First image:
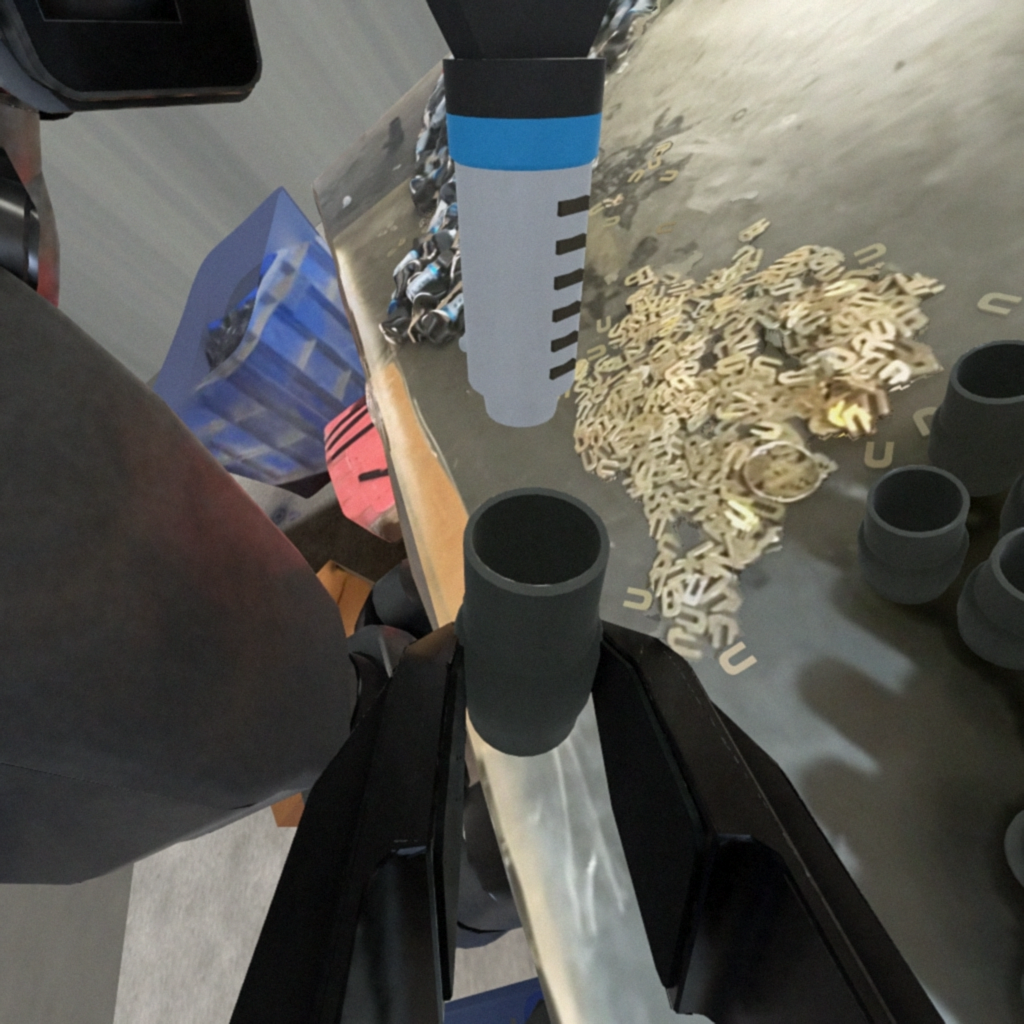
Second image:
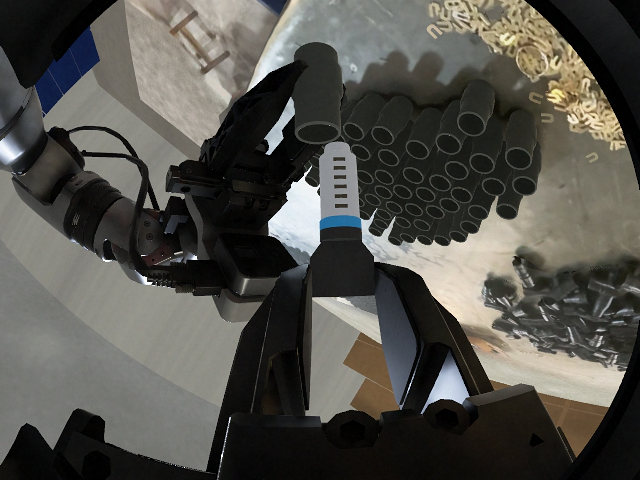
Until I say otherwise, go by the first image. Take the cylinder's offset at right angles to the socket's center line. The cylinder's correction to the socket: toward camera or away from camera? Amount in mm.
Toward camera, 13 mm.
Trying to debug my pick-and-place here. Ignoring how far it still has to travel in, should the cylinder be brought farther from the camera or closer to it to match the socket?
Closer
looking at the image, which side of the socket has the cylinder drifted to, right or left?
left
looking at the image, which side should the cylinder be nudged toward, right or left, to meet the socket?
right
